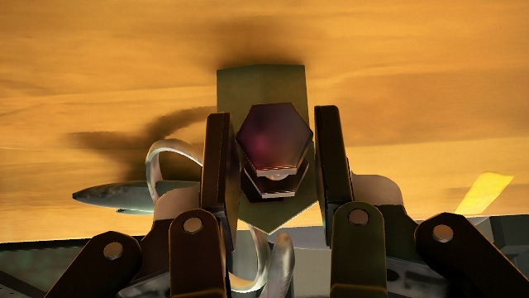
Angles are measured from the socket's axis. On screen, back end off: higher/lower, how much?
Higher, 6°
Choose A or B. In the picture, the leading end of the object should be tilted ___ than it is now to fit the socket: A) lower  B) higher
B
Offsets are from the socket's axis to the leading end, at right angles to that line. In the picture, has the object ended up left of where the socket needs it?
No
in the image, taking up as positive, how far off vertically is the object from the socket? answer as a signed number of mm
+1 mm
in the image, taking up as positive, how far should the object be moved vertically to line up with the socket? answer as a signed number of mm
-1 mm
